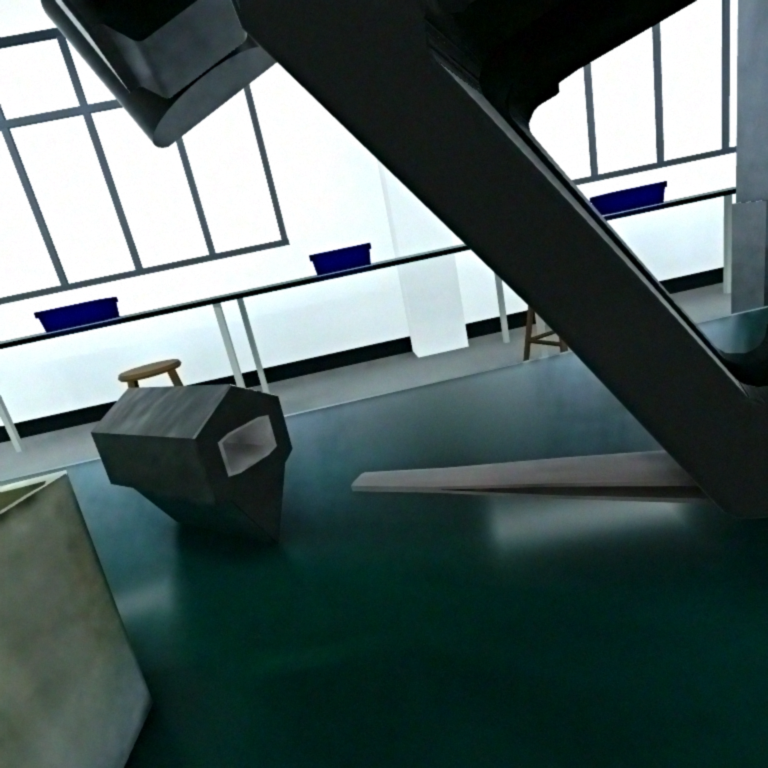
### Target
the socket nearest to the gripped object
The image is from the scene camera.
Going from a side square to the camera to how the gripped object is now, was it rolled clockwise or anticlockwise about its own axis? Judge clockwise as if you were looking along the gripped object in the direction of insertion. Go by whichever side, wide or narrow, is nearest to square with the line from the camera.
anticlockwise

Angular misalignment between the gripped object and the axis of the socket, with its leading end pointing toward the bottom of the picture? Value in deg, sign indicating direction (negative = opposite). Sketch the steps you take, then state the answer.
Leading end at (358, 481)
50 mm back along its center line: (664, 475)
If it were straight, that would be at (667, 514)
The difference has a component of 39.6 px toward the top of the picture
At about 7.66 px/mm, that's 39.6 / 7.66 = 5.2 mm
Its back end leans asin(5.2 / 50) = 6° that way, so its leading end points toward the bottom of the picture
Answer: 6

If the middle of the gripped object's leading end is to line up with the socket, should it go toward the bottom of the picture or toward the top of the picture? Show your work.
Leading end at (358, 481), socket at (249, 444)
Gap along the axis ≈ 32.1 mm
Pushed straight in, it lands at (243, 469)
Its miss has a component of 25.1 px toward the bottom of the picture
Scale that way ≈ 4.45 px/mm
Offset = 25.1 / 4.45 = 5.6 mm
Answer: up

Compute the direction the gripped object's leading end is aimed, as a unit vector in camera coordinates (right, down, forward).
[-0.85, 0.12, 0.51]

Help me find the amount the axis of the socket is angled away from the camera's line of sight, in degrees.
42°
